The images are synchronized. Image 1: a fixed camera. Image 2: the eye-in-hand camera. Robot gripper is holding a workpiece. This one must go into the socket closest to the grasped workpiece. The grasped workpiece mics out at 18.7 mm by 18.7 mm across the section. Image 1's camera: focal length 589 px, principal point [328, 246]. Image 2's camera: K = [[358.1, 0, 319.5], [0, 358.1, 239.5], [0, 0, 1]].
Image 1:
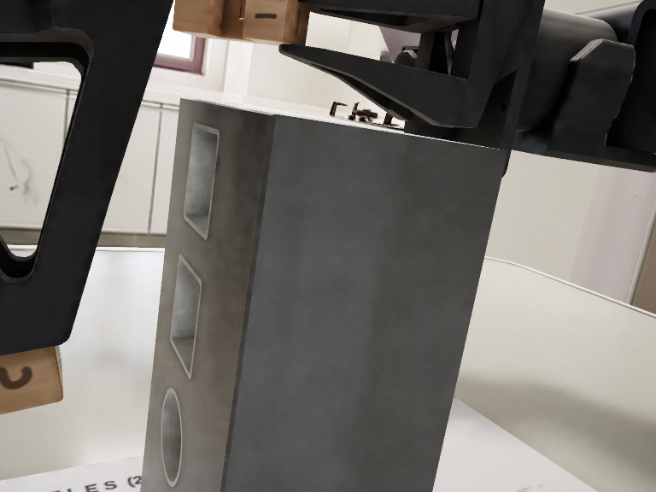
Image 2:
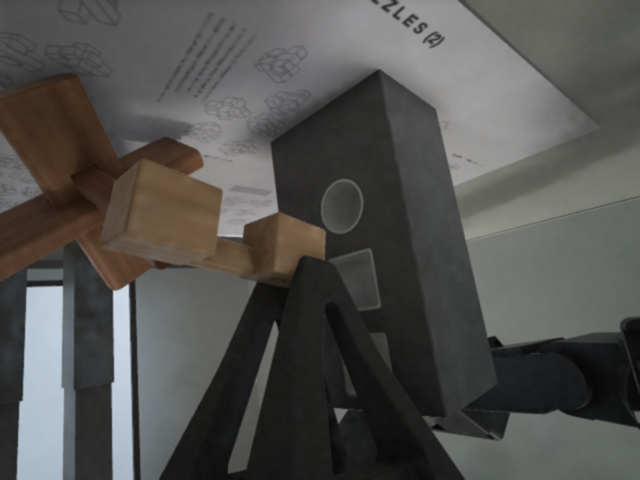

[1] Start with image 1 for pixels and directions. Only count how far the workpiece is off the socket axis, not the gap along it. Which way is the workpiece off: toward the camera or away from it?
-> Away from the camera, 5 mm.
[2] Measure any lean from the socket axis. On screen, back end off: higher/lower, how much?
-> Lower, 9.9°
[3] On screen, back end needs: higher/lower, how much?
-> Higher, 9.9°
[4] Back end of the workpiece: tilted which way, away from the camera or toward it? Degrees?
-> Away from the camera, 5.3°
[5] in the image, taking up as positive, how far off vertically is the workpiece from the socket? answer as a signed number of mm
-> -7 mm
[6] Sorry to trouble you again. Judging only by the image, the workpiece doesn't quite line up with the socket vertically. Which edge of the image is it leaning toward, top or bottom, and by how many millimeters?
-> Bottom, 7 mm
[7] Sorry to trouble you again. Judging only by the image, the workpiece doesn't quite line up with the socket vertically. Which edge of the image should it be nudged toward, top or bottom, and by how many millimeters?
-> Top, 7 mm
